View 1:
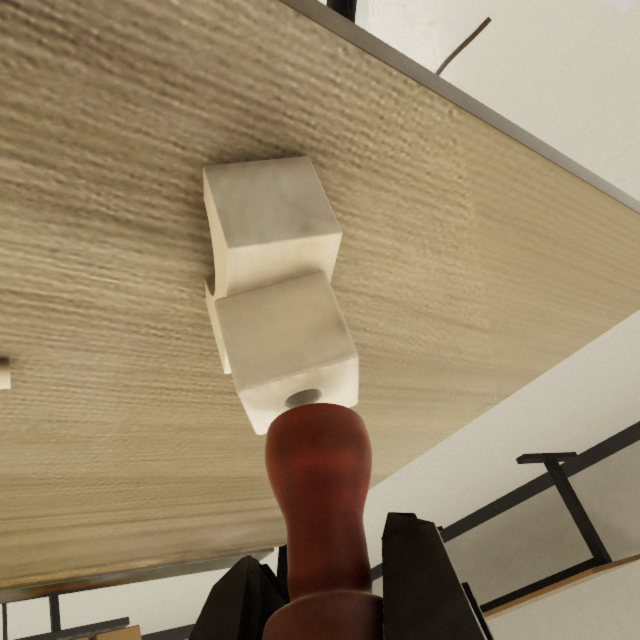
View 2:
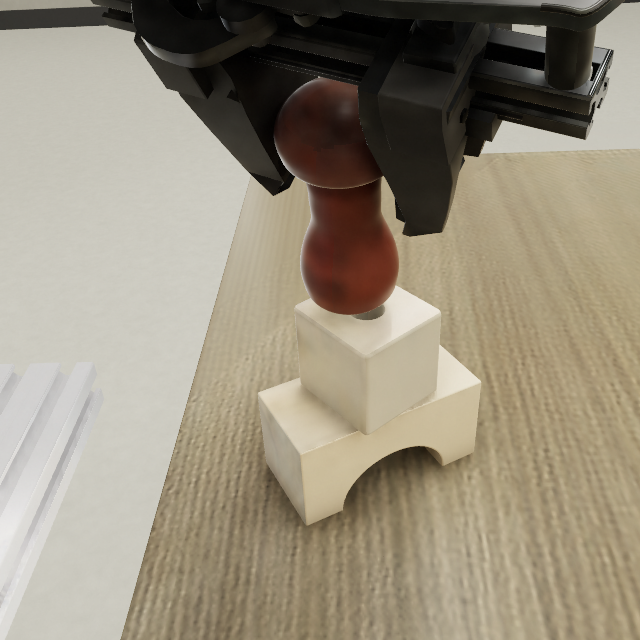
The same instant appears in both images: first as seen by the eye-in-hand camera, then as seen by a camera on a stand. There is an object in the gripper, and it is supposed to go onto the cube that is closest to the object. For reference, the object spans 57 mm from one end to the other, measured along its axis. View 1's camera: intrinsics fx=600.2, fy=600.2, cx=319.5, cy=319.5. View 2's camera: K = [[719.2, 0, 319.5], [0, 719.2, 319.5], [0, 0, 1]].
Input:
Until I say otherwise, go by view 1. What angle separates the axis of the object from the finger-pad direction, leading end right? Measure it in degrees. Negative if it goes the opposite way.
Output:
2
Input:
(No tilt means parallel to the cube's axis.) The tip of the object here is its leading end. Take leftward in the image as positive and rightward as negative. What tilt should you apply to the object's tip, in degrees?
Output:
11°
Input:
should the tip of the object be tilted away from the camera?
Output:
no
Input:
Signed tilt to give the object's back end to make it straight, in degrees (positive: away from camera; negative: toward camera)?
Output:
+13°
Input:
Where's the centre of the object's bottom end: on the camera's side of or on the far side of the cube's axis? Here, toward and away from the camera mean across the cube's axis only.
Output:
Camera's side
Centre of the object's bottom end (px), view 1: [316, 430]
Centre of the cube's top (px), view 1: [304, 400]
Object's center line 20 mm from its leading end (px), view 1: [323, 508]
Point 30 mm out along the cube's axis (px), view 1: [341, 513]
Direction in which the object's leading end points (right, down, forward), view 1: [-0.08, -0.72, 0.69]
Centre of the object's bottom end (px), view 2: [350, 280]
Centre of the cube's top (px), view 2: [367, 307]
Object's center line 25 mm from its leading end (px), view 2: [345, 209]
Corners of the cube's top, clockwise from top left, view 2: [291, 304], [369, 268], [445, 310], [364, 355]
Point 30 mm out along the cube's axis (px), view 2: [366, 207]
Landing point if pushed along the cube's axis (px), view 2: [351, 315]
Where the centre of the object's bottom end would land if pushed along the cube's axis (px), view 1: [303, 391]
